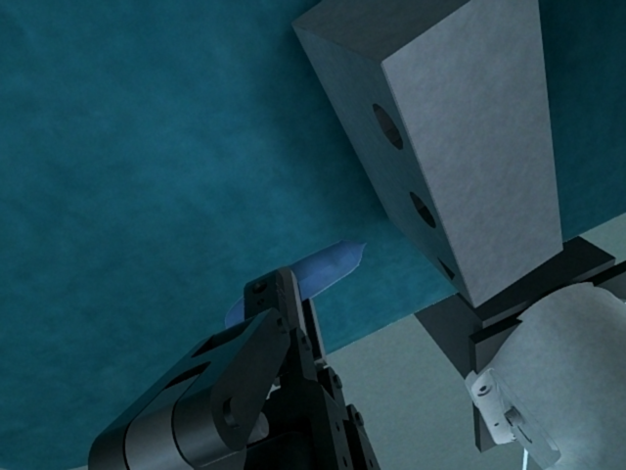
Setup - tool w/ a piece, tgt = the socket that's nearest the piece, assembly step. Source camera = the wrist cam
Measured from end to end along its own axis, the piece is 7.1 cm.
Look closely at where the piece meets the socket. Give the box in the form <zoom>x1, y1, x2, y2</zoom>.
<zoom>270, 150, 490, 370</zoom>
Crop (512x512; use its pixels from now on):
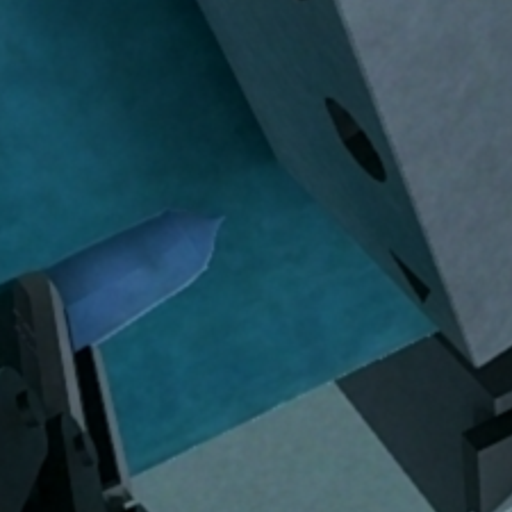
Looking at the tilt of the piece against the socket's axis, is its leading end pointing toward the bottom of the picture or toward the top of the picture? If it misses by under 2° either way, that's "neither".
Down
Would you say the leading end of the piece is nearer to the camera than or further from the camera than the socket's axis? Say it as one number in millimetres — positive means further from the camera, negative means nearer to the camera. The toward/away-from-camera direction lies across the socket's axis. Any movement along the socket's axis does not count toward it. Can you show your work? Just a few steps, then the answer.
Leading end at x=226, y=215, socket at x=354, y=140
Gap along the axis ≈ 26.3 mm
Pushed straight in, it lands at x=344, y=135
Its miss has a component of 5.4 px further from the camera
Scale that way ≈ 1.23 px/mm
Offset = 5.4 / 1.23 = 4.4 mm
Answer: 4.4
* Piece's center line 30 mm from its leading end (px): x=87, y=296
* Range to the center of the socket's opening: 17.7 cm
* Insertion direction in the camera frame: [0.83, -0.56, -0.03]
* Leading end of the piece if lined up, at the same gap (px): x=233, y=222
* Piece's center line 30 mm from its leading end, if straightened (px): x=93, y=304
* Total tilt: 5°
